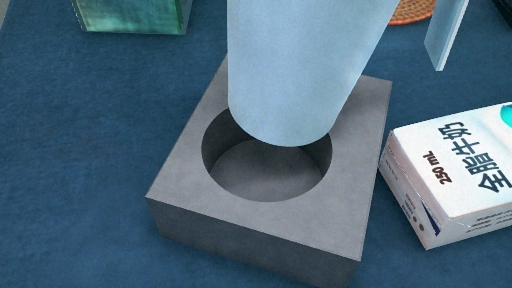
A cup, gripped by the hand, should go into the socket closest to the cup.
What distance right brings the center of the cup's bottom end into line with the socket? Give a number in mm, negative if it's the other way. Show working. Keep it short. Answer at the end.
Bottom at (282, 101), socket at (266, 145)
Gap along the axis ≈ 4.6 mm
Pushed straight in, it lands at (282, 107)
Its miss has a component of 13.6 px right
Scale that way ≈ 1.69 px/mm
Offset = 13.6 / 1.69 = 8.0 mm
So: -8.0

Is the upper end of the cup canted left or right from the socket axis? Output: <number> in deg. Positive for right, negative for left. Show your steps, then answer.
Bottom at (282, 101)
50 mm back along its center line: (299, 36)
If it were straight, that would be at (287, 33)
The difference has a component of 11.5 px right
At about 1.97 px/mm, that's 11.5 / 1.97 = 5.8 mm
Its upper end leans asin(5.8 / 50) = 7° that way, so its bottom points left
So: 7

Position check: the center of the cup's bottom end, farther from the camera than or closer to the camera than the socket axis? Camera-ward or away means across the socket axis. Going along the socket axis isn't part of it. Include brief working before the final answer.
Bottom at (282, 101), socket at (266, 145)
Gap along the axis ≈ 4.6 mm
Pushed straight in, it lands at (282, 107)
Its miss has a component of 38.8 px farther from the camera
Scale that way ≈ 1.28 px/mm
Offset = 38.8 / 1.28 = 30.3 mm
So: farther

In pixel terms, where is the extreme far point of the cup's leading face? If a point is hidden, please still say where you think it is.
(284, 64)

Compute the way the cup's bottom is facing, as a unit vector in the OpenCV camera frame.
[-0.11, 0.58, 0.80]

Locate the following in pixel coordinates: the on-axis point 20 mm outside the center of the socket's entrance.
(267, 121)

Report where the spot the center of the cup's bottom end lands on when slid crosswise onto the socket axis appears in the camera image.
(266, 140)
